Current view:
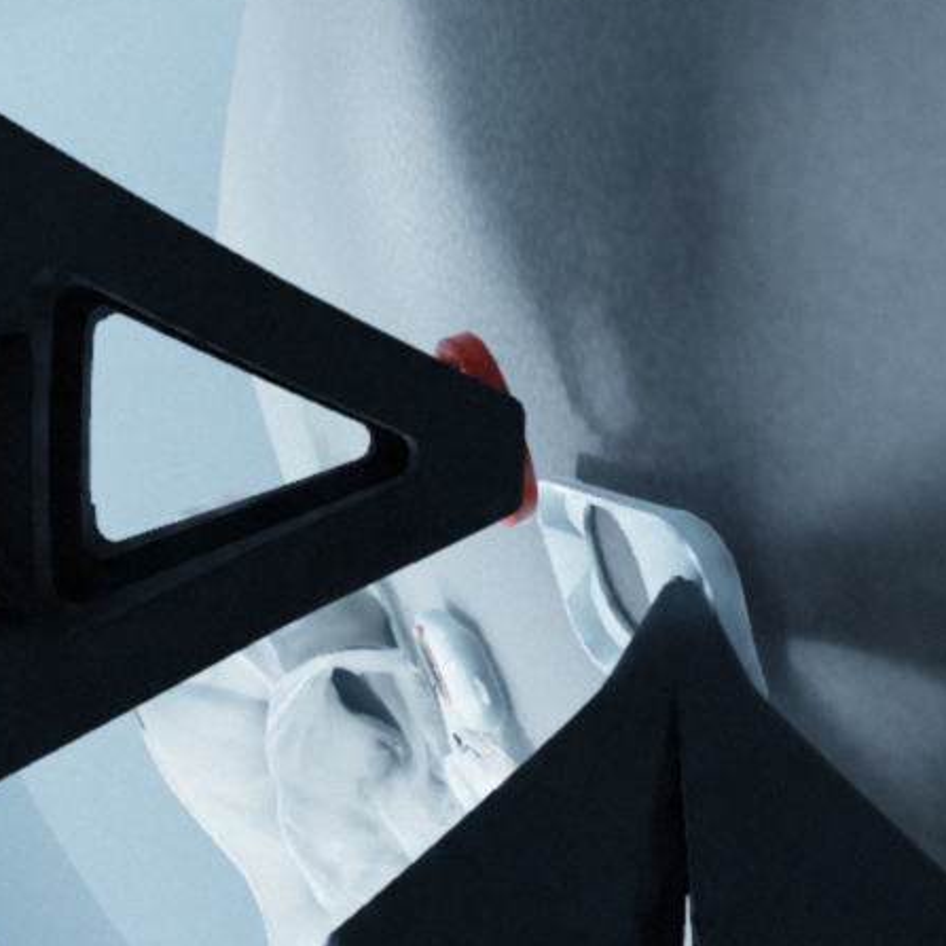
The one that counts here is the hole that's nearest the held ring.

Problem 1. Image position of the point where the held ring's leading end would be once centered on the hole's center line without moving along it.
x=576, y=630

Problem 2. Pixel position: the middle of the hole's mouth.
x=628, y=606

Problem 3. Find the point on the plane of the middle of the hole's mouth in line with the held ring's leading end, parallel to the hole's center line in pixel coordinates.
x=551, y=406

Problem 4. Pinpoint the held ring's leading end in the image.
x=496, y=425

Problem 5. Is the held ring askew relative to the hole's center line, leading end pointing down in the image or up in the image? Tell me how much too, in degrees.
Up, 1 degree

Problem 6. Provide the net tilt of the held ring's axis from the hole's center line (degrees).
1 degree
